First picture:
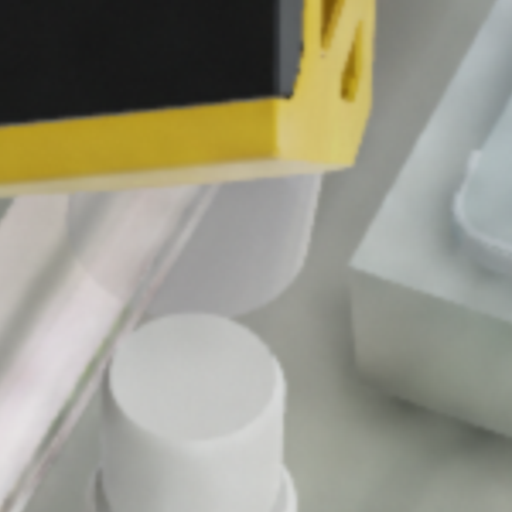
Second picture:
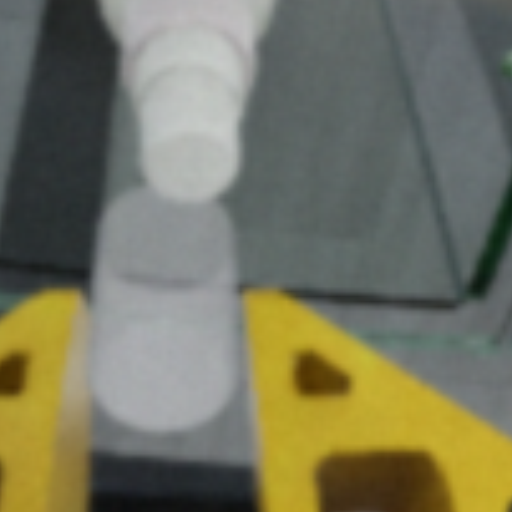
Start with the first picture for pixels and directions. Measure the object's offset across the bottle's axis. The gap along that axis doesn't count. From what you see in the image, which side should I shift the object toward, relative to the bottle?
The right
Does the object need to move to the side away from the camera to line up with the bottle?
No
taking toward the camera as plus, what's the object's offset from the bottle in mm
-3.0 mm
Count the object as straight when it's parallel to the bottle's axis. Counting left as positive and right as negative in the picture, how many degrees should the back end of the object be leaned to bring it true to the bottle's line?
6°
